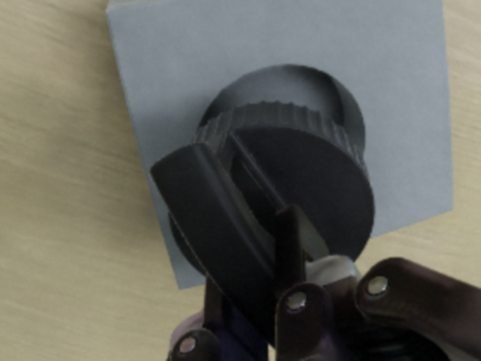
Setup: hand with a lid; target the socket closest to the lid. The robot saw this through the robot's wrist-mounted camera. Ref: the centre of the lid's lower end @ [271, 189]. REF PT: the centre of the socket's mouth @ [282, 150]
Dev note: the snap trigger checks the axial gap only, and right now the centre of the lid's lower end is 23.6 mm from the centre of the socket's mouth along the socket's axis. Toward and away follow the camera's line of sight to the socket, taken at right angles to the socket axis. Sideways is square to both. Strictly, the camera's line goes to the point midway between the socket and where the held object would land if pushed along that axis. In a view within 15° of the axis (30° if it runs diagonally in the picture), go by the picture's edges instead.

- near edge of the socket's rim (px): [239, 76]
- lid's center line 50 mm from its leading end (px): [270, 274]
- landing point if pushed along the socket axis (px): [257, 162]
